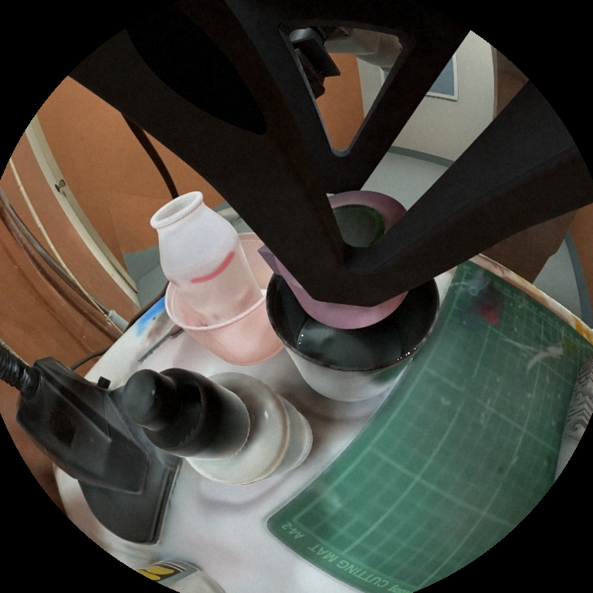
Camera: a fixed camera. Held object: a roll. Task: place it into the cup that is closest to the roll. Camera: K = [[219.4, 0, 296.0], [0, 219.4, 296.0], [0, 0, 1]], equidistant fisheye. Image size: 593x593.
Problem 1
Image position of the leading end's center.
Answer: x=352, y=272
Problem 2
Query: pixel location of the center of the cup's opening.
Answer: x=353, y=283
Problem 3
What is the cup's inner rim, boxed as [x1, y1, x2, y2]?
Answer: [268, 233, 436, 366]
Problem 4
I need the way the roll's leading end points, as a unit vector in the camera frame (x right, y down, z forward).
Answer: [0.39, 0.54, 0.75]
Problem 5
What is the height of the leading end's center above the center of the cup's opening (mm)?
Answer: 6
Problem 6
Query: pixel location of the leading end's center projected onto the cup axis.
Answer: x=353, y=271
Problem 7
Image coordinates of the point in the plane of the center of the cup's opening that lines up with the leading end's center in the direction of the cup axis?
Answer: x=352, y=284
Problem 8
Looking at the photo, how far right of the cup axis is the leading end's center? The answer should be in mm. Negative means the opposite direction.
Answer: 0
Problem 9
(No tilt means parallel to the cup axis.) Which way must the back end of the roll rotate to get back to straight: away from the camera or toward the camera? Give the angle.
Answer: Away from the camera, 6°
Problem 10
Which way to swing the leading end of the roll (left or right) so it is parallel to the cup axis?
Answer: Left
